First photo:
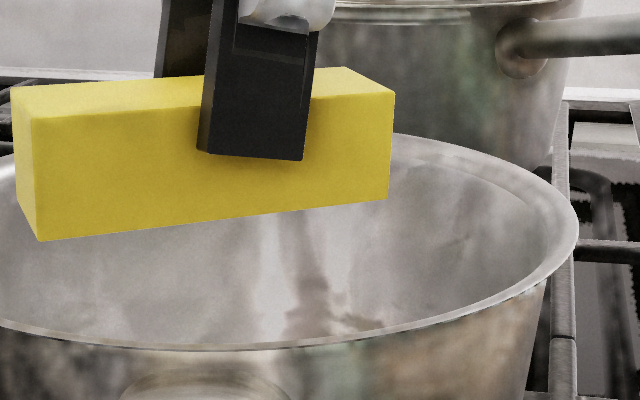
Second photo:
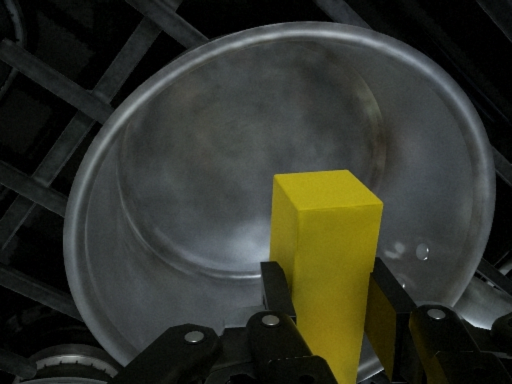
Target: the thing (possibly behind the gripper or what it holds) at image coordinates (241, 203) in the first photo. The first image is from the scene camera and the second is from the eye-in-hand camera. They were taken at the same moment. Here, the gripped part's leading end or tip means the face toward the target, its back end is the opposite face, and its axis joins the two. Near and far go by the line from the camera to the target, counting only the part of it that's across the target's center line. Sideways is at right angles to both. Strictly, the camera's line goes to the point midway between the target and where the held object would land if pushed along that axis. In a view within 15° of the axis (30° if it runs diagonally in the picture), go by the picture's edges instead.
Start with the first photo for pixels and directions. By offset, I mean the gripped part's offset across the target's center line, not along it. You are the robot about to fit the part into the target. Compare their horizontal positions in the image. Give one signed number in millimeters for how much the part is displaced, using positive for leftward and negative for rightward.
+7.9 mm

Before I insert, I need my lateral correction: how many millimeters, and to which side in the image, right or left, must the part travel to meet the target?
7.9 mm, right

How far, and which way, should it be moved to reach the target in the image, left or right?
7.9 mm right

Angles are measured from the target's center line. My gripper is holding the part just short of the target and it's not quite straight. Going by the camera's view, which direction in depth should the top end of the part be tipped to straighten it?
Away from the camera

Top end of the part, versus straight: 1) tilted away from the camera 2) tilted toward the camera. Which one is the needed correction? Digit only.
1

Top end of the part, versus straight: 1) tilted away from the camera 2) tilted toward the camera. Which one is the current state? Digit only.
2

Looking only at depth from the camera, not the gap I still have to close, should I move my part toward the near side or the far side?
Toward the far side.

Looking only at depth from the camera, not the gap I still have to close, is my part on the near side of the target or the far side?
It's on the near side.

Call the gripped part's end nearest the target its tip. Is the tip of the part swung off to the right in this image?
No.

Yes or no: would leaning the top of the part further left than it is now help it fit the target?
yes
